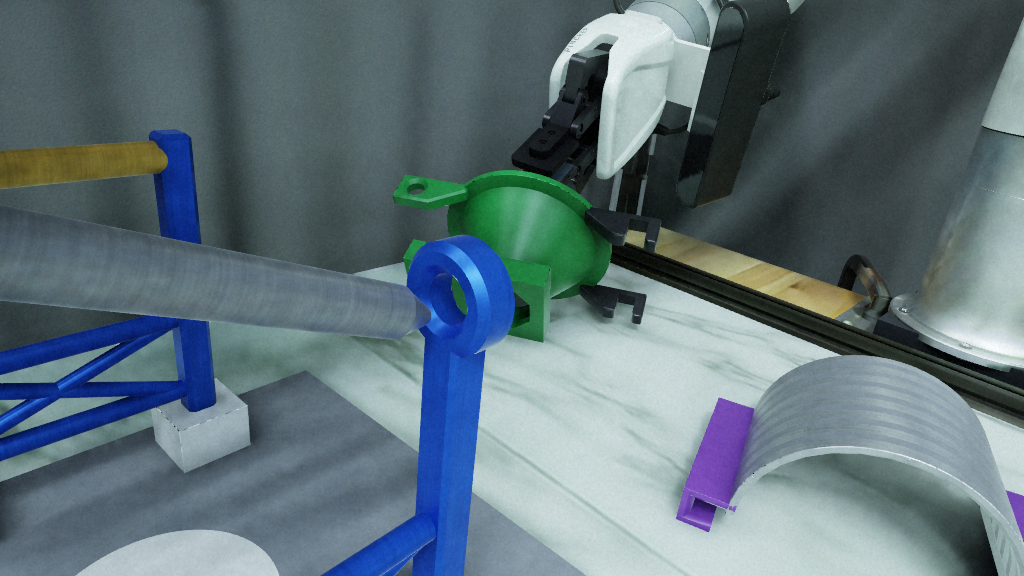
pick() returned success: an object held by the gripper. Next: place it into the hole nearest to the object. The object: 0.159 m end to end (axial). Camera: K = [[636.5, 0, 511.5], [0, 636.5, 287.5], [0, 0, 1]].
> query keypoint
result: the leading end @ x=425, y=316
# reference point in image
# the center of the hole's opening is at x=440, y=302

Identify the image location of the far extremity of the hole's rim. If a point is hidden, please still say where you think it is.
x=419, y=309
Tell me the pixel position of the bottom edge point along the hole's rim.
x=452, y=336
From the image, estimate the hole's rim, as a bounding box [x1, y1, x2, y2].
[416, 267, 465, 336]
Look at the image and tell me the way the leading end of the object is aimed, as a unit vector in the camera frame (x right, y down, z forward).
[0.57, 0.14, 0.81]
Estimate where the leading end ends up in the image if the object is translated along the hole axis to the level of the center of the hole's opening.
x=438, y=311
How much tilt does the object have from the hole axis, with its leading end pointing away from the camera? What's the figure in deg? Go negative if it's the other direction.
13
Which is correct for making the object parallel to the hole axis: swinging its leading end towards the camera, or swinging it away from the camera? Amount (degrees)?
13° towards
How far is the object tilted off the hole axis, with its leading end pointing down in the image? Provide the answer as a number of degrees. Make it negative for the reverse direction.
19
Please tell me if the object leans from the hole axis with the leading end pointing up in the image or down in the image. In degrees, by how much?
19° down
